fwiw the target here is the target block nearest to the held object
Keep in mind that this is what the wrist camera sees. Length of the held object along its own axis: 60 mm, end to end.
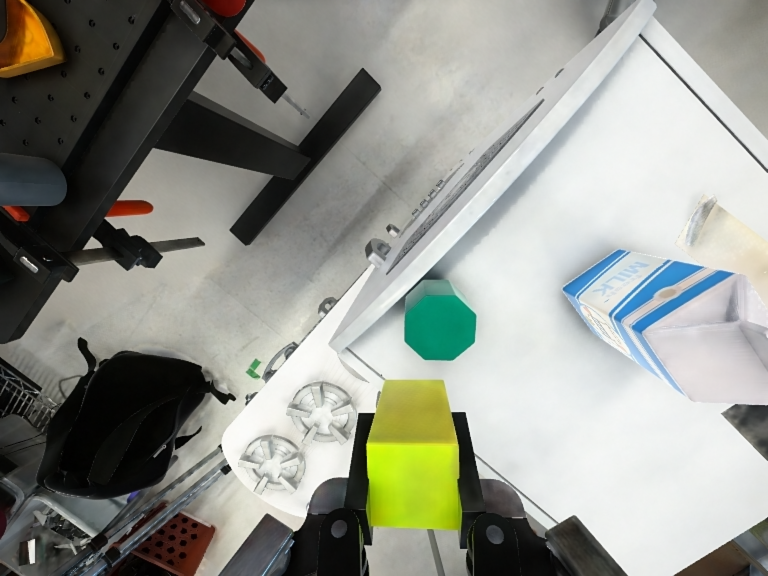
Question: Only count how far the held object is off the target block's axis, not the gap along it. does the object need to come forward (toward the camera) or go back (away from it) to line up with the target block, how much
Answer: forward, 32.5 mm

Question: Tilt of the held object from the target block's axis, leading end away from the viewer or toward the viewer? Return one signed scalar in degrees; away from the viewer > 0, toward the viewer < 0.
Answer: 9.4

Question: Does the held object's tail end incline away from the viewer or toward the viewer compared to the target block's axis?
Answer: Toward

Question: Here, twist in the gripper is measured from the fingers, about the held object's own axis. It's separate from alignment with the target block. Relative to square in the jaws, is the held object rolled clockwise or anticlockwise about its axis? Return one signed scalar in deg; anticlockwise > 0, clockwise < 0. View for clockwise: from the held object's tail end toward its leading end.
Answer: -0.8

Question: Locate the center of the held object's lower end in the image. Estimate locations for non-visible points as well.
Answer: (414, 407)

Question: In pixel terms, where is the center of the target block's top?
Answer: (440, 329)

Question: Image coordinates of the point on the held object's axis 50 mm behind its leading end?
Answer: (413, 467)

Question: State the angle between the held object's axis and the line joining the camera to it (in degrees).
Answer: 23.9 deg

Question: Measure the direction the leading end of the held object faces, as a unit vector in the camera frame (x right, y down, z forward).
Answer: [0.10, -0.08, 0.99]

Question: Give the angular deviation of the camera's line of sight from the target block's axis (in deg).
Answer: 21.3 deg

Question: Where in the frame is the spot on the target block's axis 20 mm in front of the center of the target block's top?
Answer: (443, 345)

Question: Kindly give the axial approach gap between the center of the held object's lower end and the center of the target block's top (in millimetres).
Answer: 19.2 mm

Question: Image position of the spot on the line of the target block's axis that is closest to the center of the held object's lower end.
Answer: (443, 344)

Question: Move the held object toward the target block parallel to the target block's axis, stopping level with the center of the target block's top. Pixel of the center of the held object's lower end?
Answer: (414, 387)
